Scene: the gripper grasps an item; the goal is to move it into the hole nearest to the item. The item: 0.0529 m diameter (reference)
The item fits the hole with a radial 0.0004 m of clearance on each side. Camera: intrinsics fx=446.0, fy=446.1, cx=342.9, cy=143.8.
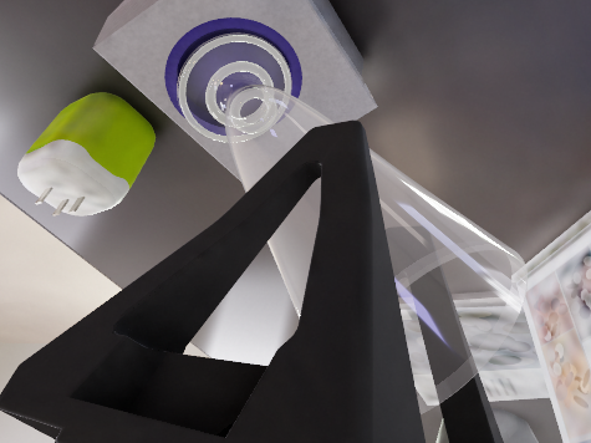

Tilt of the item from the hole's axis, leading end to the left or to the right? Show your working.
Leading end at [236, 90]
50 mm back along its center line: [273, 135]
If it were straight, that would be at [242, 156]
The difference has a component of 32.4 px to the right
At about 2.7 px/mm, that's 32.4 / 2.7 = 12.0 mm
Its back end leans asin(12.0 / 50) = 14° that way, so its leading end points to the left
Answer: Left
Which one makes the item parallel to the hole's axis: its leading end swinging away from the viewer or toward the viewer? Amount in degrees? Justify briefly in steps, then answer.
Leading end at [236, 90]
50 mm back along its center line: [273, 135]
If it were straight, that would be at [242, 156]
The difference has a component of 14.9 px toward the viewer
At about 2.12 px/mm, that's 14.9 / 2.12 = 7.0 mm
Its back end leans asin(7.0 / 50) = 8° that way, so its leading end points away from the viewer
Answer: 8° toward
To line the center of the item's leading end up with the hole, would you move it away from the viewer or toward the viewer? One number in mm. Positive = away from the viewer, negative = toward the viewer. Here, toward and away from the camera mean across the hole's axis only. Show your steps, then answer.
Leading end at [236, 90], hole at [236, 82]
Gap along the axis ≈ 8.1 mm
Pushed straight in, it lands at [236, 81]
Its miss has a component of 0.5 px toward the viewer
Scale that way ≈ 1.86 px/mm
Offset = 0.5 / 1.86 = 0.3 mm
Answer: 0.3
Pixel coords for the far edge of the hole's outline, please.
[240, 128]
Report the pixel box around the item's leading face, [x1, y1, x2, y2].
[176, 33, 290, 141]
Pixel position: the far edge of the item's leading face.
[243, 140]
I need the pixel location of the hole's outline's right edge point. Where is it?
[292, 79]
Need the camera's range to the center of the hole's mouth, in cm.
22.1 cm
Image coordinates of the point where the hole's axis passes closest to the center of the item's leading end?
[236, 90]
